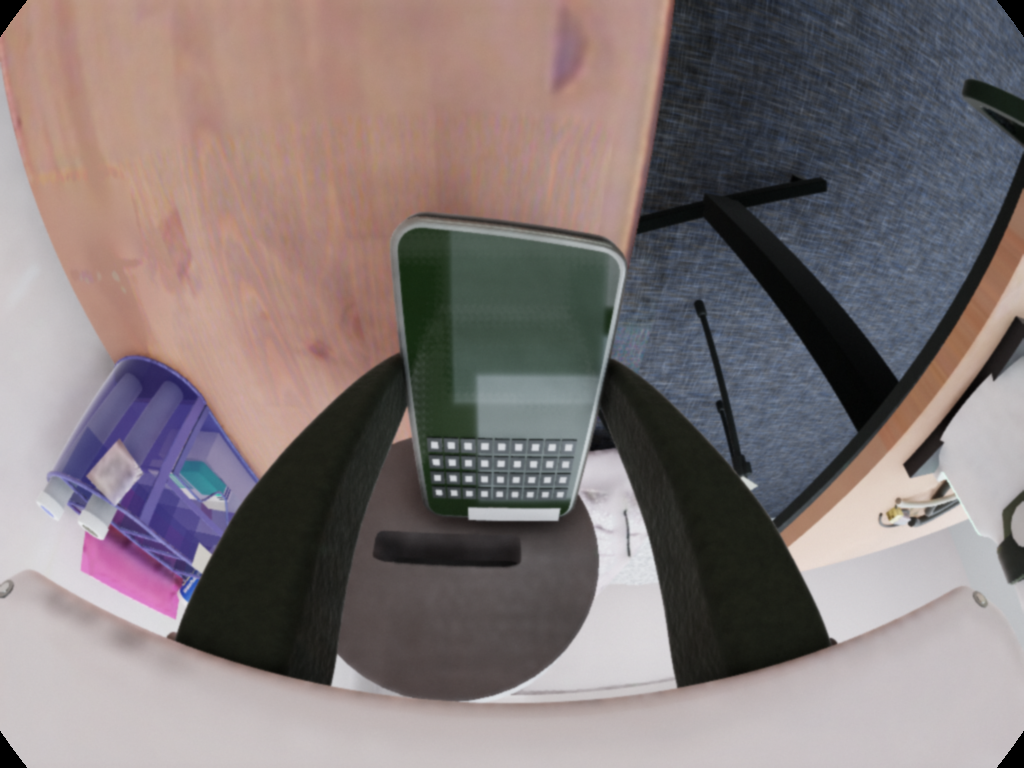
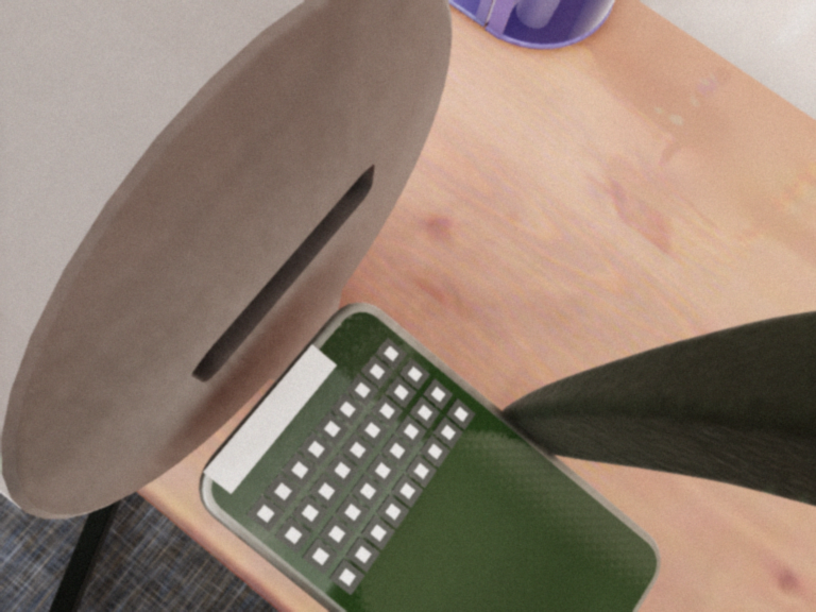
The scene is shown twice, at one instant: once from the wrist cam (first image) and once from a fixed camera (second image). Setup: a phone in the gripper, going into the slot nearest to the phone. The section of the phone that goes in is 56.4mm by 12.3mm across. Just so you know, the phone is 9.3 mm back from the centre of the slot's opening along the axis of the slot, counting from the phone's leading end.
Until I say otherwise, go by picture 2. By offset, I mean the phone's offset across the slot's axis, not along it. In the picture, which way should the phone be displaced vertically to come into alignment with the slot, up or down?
Up
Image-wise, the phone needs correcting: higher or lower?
Higher
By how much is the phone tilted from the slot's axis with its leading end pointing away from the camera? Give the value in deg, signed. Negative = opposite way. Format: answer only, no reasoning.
-13
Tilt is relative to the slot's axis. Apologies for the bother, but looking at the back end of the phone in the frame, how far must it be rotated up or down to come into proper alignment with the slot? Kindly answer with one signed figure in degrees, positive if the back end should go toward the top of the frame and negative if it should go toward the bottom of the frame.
+3°
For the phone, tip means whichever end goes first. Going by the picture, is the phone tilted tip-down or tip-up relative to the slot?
tip-up
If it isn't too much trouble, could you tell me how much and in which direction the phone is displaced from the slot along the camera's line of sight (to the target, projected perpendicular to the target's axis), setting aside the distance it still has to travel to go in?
10 mm away from the camera
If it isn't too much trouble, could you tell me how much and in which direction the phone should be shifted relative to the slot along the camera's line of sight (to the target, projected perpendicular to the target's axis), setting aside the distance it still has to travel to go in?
10 mm toward the camera
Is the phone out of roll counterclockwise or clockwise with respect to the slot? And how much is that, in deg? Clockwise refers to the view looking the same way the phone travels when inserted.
Counterclockwise, 1°
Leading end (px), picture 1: [500, 510]
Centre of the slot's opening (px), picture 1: [445, 549]
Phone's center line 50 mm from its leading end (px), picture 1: [501, 402]
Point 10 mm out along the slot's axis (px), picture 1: [442, 539]
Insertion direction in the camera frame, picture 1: [0.00, 0.70, 0.71]
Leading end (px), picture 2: [271, 383]
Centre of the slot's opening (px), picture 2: [293, 269]
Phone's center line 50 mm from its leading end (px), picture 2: [439, 515]
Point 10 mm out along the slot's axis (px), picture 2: [331, 296]
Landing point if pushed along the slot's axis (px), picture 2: [238, 359]
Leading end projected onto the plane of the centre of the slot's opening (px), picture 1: [500, 521]
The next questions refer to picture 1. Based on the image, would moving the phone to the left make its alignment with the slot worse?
No
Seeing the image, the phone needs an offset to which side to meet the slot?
The left
